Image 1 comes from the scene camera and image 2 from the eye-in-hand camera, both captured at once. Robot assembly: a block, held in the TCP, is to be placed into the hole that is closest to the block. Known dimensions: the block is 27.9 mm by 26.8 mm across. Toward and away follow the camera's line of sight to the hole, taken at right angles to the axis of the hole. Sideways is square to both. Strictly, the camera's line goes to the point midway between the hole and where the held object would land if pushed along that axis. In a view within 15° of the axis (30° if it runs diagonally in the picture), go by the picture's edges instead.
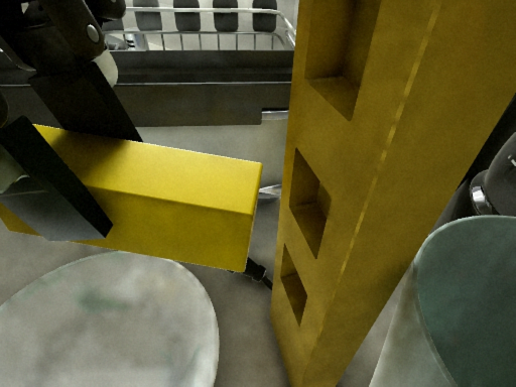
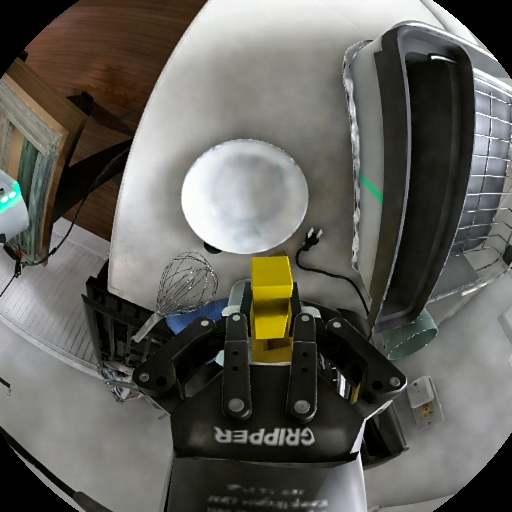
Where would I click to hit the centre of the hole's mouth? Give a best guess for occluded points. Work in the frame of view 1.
(306, 203)
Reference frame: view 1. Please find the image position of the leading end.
(254, 217)
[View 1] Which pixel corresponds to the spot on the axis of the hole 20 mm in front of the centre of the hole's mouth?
(250, 213)
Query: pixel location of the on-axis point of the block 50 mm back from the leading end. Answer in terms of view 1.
(110, 192)
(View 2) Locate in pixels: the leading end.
(268, 326)
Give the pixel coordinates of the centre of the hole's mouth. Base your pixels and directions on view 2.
(275, 336)
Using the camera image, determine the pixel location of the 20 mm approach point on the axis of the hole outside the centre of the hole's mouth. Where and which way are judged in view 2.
(268, 327)
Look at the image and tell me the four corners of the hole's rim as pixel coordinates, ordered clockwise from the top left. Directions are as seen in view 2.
(262, 327), (287, 321), (290, 345), (263, 351)
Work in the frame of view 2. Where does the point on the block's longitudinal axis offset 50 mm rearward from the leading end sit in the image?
(269, 297)
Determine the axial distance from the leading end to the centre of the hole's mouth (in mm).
19 mm
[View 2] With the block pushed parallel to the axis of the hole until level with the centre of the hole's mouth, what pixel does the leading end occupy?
(275, 334)
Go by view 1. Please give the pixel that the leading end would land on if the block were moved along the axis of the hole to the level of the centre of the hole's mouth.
(305, 208)
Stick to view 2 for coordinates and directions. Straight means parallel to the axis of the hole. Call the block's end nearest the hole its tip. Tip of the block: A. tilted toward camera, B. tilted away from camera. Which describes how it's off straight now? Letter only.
B
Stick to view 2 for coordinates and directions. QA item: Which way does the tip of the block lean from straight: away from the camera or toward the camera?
The tip leans 17° away from the camera.
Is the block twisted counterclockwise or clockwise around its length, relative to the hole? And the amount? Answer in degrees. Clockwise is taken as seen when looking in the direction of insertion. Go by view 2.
0°
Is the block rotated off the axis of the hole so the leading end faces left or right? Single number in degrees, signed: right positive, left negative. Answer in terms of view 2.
-17
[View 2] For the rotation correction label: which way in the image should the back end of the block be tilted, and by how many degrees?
Left, 17°
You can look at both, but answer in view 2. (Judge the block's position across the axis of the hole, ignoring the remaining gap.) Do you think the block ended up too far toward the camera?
No
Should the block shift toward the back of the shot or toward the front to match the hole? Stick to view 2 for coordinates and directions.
Toward the front
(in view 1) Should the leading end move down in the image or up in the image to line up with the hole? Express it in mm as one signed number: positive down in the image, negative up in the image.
-2
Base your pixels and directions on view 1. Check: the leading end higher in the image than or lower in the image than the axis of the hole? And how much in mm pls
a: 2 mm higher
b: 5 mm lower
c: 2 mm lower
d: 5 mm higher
c
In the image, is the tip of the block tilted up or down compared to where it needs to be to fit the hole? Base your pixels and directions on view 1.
down
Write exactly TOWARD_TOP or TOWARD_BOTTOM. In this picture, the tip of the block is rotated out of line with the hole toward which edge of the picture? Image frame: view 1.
TOWARD_BOTTOM
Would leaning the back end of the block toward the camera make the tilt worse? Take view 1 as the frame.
No
